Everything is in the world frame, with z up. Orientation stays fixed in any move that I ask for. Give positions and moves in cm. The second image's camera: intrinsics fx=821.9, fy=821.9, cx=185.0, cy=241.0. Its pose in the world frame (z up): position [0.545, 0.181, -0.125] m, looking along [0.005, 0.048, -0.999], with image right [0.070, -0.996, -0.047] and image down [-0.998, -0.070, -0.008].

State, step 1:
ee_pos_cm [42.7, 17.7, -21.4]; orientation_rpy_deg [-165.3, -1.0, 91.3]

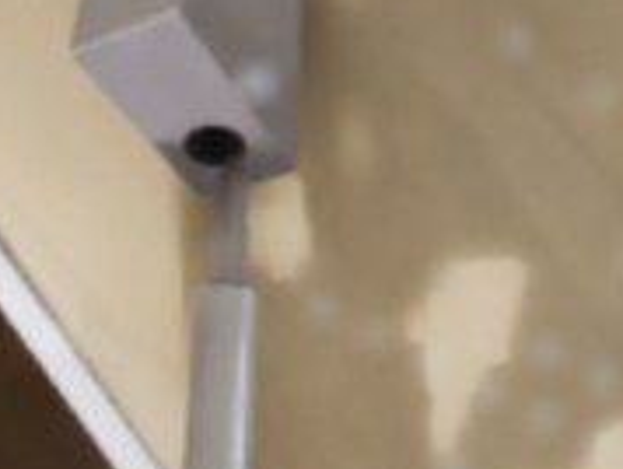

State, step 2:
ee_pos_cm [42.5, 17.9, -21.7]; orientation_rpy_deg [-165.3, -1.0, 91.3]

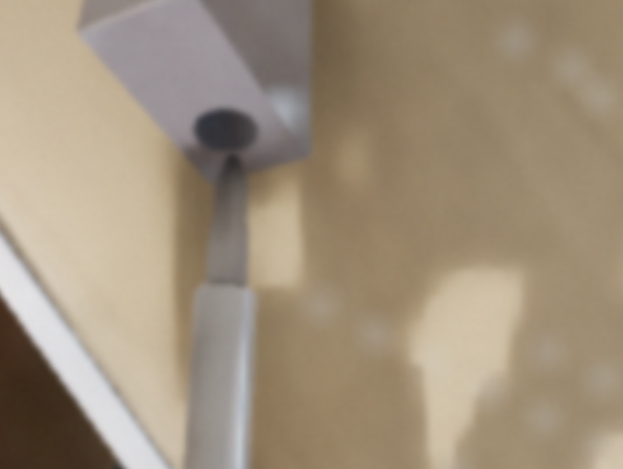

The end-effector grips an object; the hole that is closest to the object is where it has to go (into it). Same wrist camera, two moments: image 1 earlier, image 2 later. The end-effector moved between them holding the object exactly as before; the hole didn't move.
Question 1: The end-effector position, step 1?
[42.7, 17.7, -21.4]
